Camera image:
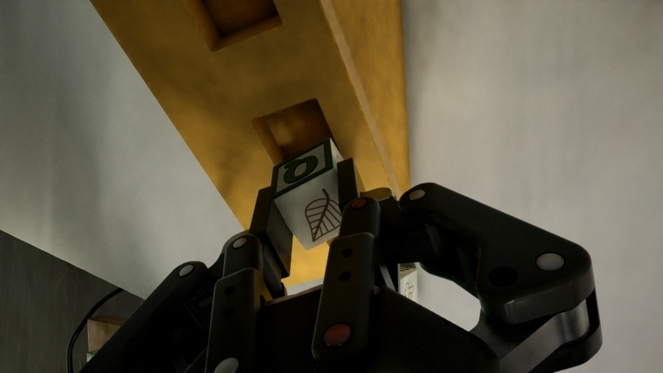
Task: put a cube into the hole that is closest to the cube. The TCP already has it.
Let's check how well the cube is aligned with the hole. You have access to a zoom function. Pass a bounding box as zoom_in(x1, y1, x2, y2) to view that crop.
zoom_in(230, 50, 440, 260)
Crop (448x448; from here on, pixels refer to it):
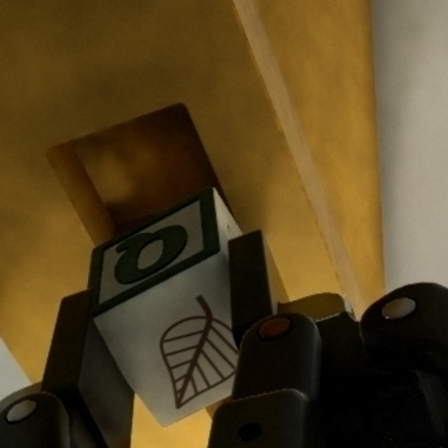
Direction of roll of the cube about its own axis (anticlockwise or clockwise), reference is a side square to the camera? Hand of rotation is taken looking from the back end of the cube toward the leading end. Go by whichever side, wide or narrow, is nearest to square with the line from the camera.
anticlockwise
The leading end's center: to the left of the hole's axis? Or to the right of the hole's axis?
right
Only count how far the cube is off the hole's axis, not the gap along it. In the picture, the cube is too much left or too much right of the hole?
Too much right
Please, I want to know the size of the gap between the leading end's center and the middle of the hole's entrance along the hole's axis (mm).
13.6
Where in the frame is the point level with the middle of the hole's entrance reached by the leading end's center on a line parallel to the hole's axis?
(188,234)
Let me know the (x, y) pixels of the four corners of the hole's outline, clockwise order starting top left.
(41,150), (183,101), (239,226), (106,267)
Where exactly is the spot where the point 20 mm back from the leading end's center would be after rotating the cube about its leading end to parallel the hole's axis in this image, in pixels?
(180,327)
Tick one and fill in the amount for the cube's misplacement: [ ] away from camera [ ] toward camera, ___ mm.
Away from camera, 10.4 mm
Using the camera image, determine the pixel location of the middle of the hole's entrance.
(142,189)
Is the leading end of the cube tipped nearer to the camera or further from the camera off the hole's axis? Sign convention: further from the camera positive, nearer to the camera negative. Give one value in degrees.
7
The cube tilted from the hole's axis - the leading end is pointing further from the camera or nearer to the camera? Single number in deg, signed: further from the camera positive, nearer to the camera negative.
7
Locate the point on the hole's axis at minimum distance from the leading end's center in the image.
(137,222)
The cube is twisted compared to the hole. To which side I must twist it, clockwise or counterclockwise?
Clockwise
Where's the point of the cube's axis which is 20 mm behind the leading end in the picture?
(188,317)
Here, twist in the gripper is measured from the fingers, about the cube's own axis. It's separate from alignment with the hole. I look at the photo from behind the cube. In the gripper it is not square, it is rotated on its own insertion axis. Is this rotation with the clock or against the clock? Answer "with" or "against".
against
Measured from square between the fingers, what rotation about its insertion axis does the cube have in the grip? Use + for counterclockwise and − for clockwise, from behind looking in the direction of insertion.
9°
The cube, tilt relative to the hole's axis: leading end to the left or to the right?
left
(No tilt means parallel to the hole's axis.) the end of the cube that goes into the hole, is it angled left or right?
left
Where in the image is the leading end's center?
(185,269)
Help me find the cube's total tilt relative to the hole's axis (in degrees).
8
